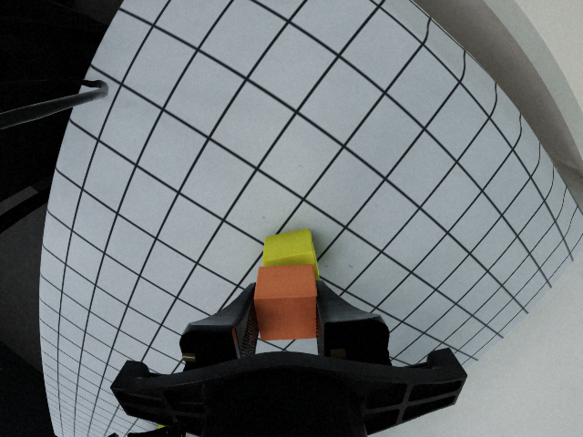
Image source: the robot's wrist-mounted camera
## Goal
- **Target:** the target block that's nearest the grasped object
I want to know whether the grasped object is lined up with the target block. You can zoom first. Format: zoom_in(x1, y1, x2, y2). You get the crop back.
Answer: zoom_in(200, 240, 340, 380)
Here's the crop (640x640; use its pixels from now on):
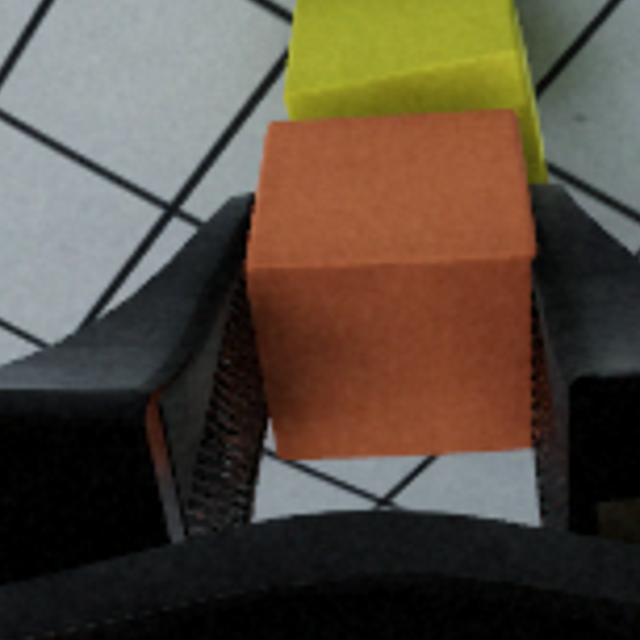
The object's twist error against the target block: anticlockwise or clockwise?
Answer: The twist error is clockwise.
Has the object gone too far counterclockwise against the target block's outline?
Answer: No
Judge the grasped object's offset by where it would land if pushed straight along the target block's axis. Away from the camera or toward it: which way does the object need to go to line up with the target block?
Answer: toward
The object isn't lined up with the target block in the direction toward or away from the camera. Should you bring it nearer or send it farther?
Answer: Nearer
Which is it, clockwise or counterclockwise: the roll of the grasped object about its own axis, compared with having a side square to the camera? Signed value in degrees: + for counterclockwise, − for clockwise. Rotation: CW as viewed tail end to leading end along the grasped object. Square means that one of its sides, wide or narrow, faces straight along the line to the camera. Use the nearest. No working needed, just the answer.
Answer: +4
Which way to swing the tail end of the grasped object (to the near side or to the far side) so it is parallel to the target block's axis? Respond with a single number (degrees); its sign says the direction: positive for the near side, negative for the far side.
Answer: -2
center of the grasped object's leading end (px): (399, 210)
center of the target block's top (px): (425, 171)
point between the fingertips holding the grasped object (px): (397, 264)
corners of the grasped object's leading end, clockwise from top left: (266, 118), (516, 104), (521, 292), (292, 304)
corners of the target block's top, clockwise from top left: (279, 96), (520, 50), (559, 239), (339, 278)
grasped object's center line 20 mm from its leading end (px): (399, 300)
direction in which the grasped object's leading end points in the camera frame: [-0.01, -0.39, 0.92]
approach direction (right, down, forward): [-0.02, -0.42, 0.91]
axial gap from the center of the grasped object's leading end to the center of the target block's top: 4 mm
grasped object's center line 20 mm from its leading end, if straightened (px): (400, 303)
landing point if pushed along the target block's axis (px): (398, 191)
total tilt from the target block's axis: 2 deg
